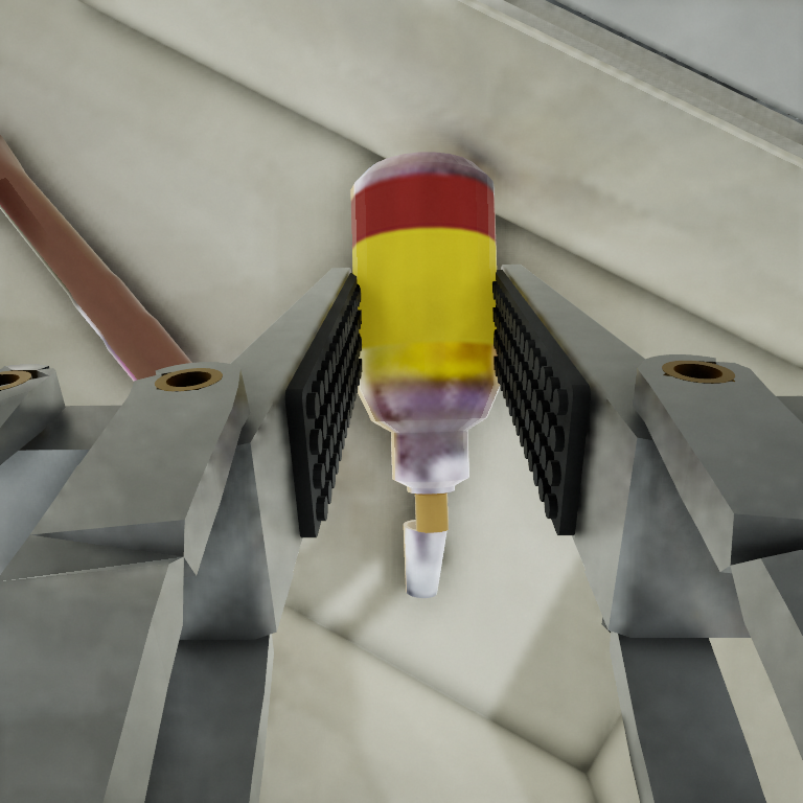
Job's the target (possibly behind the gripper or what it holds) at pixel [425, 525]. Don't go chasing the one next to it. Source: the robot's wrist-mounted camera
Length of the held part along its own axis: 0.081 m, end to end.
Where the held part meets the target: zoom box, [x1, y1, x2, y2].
[340, 400, 520, 580]
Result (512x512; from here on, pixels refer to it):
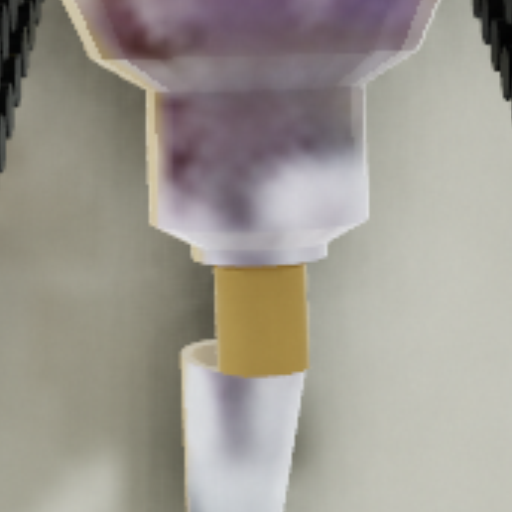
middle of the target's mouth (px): (243, 356)
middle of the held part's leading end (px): (263, 367)
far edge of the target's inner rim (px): (244, 343)
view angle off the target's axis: 74 degrees
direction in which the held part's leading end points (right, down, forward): [0.03, 1.00, -0.02]
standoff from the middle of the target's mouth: 1.6 mm
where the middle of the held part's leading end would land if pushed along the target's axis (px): (262, 387)
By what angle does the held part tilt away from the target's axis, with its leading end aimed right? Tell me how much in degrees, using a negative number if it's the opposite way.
5
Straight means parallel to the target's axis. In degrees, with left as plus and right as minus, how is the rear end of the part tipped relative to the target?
+5°
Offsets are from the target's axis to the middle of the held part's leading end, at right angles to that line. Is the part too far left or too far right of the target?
right
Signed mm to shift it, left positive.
1.7 mm
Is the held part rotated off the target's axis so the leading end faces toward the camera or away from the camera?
toward
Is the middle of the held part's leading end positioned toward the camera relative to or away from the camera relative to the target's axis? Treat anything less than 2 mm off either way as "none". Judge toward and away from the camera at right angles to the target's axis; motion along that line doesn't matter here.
toward
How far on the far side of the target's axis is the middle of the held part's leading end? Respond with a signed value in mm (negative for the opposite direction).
-8.4
